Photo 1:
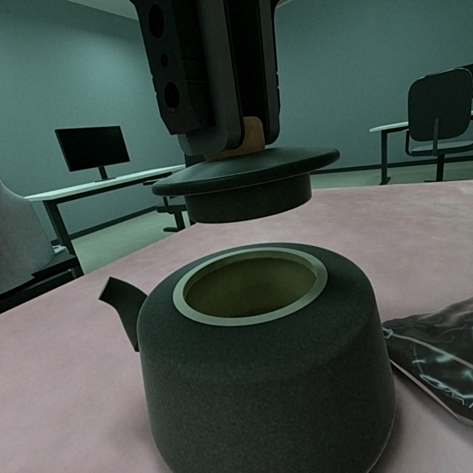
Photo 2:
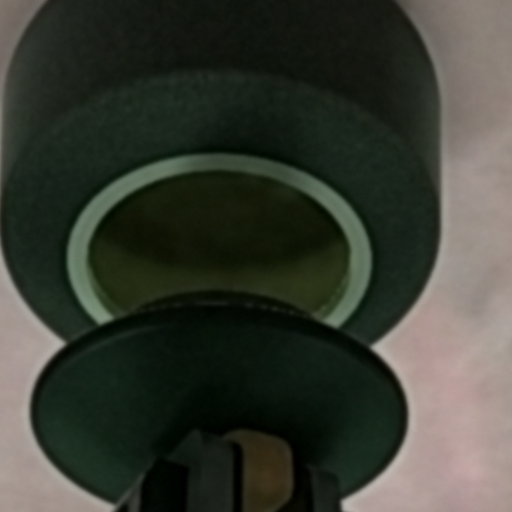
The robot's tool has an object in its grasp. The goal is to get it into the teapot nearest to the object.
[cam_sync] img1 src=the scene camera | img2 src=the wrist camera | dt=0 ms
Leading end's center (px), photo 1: (249, 205)
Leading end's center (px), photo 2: (219, 372)
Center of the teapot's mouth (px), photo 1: (248, 276)
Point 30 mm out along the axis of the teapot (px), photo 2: (218, 400)
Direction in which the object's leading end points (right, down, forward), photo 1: [0.18, 0.94, 0.30]
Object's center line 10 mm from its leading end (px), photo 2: (219, 421)
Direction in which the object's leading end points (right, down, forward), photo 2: [-0.05, -0.65, 0.76]
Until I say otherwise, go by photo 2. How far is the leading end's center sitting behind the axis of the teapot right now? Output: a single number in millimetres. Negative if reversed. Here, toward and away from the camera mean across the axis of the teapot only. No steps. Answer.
-5.1
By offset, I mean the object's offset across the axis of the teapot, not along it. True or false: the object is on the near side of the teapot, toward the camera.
True
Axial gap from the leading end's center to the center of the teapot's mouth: 27.8 mm
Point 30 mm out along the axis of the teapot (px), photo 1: (234, 200)
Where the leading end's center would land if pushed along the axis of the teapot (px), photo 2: (220, 253)
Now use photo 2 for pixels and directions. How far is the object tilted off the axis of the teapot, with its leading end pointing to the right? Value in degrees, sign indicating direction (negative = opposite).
1
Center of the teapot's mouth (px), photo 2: (219, 272)
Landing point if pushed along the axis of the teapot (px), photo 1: (260, 276)
